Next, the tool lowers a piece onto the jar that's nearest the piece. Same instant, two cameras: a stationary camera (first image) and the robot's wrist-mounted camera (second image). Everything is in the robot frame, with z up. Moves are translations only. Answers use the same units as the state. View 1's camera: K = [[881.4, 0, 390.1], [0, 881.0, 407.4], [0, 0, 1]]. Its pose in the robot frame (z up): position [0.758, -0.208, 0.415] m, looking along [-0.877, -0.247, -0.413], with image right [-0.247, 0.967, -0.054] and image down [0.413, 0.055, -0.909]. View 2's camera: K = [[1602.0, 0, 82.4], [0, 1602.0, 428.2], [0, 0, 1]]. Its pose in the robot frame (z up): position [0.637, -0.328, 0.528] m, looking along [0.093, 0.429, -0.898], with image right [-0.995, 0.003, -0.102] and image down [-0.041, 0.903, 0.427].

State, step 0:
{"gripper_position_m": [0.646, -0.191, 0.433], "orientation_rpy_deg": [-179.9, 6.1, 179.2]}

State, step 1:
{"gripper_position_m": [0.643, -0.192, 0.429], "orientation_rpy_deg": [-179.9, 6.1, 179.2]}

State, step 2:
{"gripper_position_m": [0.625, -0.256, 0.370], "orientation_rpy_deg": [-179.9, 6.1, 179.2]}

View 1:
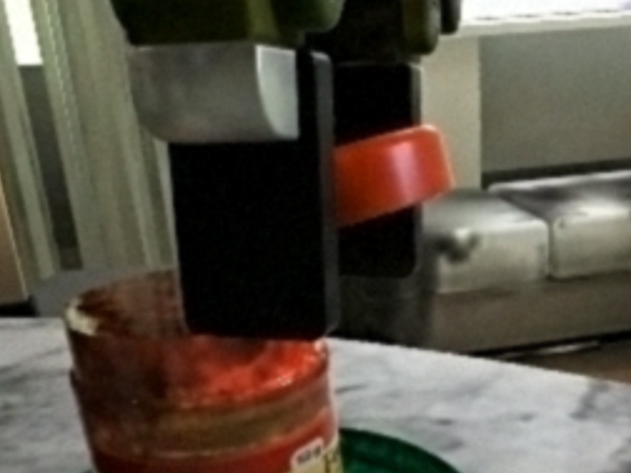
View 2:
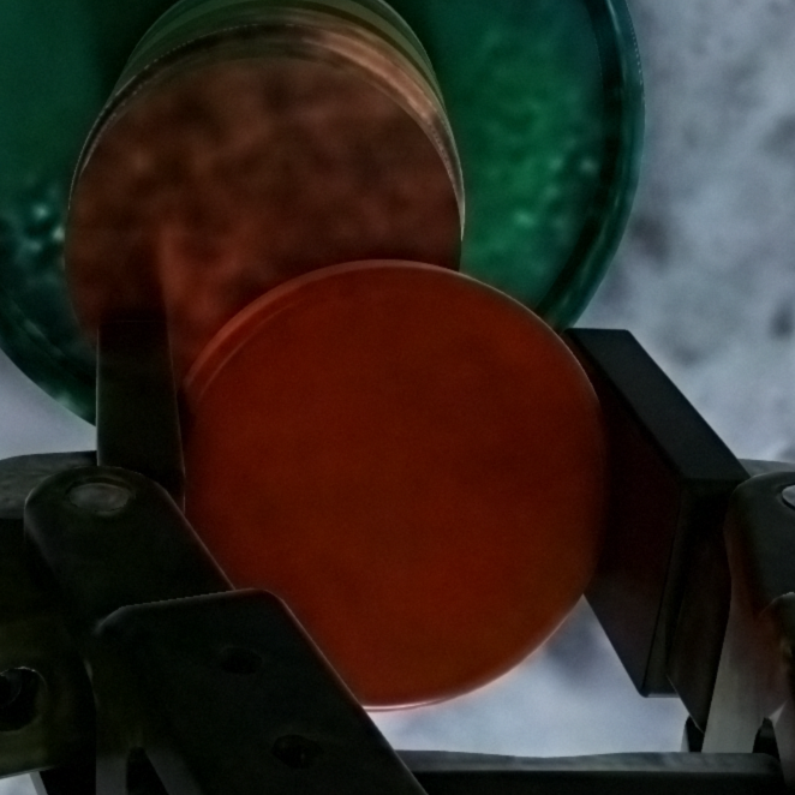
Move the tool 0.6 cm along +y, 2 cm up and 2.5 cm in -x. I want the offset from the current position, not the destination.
[-0.025, 0.006, 0.020]

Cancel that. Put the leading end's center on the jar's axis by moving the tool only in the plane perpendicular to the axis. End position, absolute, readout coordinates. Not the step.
[0.637, -0.276, 0.370]

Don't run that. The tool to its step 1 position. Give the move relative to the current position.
[0.018, 0.064, 0.059]
